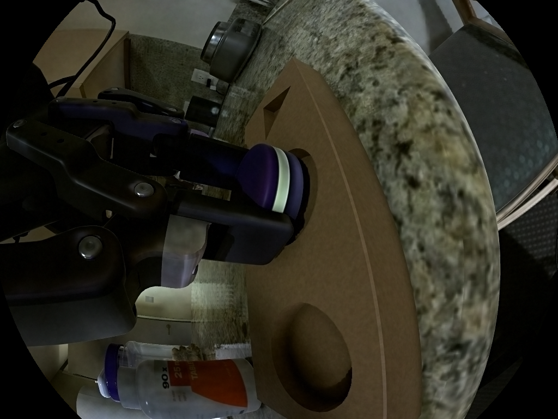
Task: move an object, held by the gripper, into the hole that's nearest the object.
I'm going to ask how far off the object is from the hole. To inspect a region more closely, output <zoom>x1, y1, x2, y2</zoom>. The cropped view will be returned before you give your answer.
<zoom>210, 150, 380, 320</zoom>
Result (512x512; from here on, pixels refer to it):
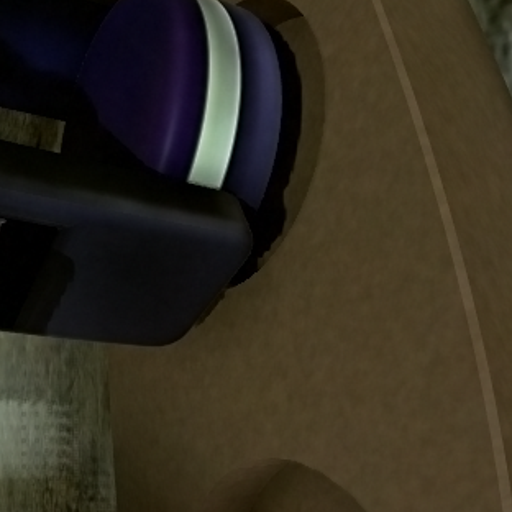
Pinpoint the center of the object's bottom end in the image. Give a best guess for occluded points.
x=196, y=142
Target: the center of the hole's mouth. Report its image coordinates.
x=222, y=139
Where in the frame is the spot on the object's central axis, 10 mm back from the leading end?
x=132, y=127
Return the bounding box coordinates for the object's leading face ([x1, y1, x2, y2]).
[135, 8, 284, 284]
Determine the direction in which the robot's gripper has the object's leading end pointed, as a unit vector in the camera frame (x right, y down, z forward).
[0.85, 0.18, 0.50]
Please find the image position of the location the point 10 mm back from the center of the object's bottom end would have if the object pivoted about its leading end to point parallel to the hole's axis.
x=132, y=127
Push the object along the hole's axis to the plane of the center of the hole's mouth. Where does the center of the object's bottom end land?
x=199, y=143
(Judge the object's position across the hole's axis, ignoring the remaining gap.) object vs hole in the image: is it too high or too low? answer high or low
low
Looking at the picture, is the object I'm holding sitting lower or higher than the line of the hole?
lower
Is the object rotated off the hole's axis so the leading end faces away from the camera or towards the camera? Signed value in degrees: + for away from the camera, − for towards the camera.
0
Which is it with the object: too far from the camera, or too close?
Too far from the camera, 6 mm.
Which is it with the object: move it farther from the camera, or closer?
Move it closer to the camera, 6 mm.
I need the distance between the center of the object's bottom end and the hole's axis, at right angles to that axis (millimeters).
6 mm
